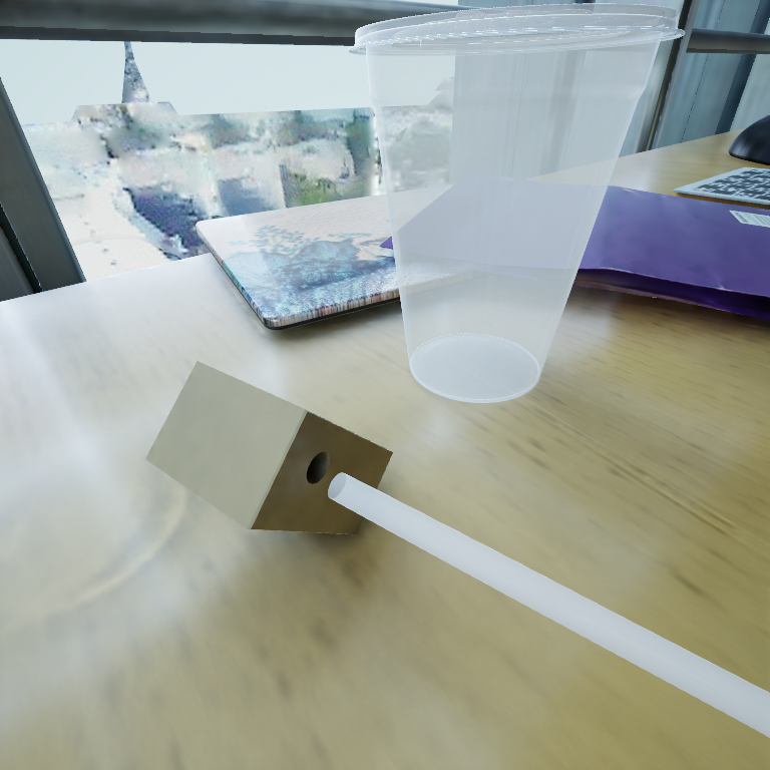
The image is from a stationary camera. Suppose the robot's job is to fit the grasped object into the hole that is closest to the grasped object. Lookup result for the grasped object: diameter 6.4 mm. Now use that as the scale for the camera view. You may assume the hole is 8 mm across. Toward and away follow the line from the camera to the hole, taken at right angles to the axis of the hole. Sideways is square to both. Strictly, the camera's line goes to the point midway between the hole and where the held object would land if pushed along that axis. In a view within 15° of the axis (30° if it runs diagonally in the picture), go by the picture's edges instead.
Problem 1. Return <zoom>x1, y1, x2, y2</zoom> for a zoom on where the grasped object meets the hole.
<zoom>260, 380, 470, 590</zoom>
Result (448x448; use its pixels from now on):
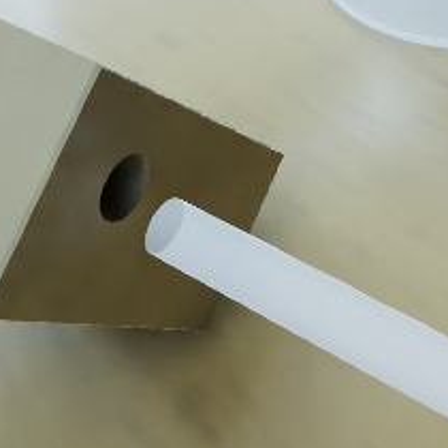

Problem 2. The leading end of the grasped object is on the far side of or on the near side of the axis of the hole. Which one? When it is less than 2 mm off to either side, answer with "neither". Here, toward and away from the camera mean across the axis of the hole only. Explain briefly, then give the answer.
Leading end at (164, 225), hole at (125, 187)
Gap along the axis ≈ 5.0 mm
Pushed straight in, it lands at (130, 207)
Its miss has a component of 13.5 px to the far side
Scale that way ≈ 4.82 px/mm
Offset = 13.5 / 4.82 = 2.8 mm
So: Far side

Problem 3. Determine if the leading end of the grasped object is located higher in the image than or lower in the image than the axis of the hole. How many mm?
Lower, 1.6 mm

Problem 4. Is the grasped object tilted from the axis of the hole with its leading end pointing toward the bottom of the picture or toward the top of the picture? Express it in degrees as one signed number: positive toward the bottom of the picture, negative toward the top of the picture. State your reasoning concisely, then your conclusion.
Leading end at (164, 225)
30 mm back along its center line: (411, 357)
If it were straight, that would be at (410, 358)
The difference has a component of 1.3 px toward the top of the picture
At about 11.09 px/mm, that's 1.3 / 11.09 = 0.1 mm
Its back end leans asin(0.1 / 30) = 0° that way
So: 0
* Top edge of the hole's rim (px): (143, 154)
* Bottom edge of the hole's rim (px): (107, 221)
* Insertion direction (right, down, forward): [-0.82, -0.30, 0.49]
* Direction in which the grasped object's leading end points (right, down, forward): [-0.82, -0.30, 0.49]
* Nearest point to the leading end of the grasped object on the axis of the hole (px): (160, 206)
